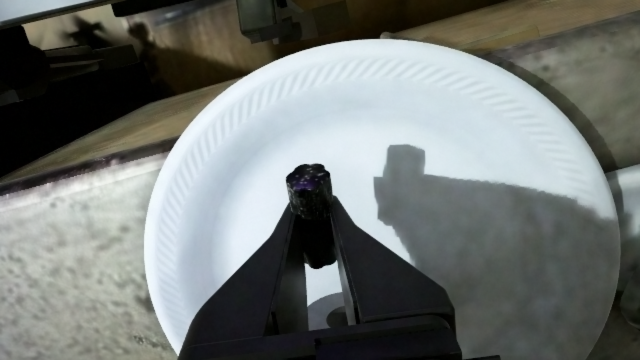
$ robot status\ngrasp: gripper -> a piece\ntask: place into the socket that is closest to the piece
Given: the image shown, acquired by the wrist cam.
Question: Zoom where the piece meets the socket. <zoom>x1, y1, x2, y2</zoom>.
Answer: <zoom>160, 80, 440, 360</zoom>
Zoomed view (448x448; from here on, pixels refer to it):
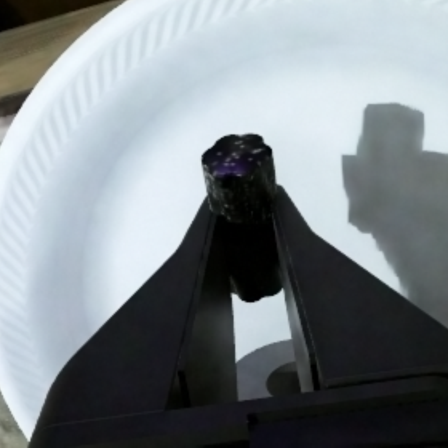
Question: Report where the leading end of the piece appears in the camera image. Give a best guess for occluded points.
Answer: (257, 279)
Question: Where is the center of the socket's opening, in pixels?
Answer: (297, 379)
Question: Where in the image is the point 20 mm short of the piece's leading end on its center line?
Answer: (246, 216)
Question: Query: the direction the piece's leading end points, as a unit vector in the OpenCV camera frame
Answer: [0.12, 0.79, 0.60]
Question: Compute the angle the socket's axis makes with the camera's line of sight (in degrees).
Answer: 56 degrees
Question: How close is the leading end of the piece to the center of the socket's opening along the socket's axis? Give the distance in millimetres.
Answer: 31 mm
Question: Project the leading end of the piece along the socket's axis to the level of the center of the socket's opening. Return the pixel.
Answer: (273, 389)
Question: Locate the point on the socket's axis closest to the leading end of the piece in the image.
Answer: (282, 270)
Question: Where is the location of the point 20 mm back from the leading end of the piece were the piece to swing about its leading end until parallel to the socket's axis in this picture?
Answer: (245, 202)
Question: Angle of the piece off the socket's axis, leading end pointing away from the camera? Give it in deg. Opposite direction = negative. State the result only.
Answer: 18
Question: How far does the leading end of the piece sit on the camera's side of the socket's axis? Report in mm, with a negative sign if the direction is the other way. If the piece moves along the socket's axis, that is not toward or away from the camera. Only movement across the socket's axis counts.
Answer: 3
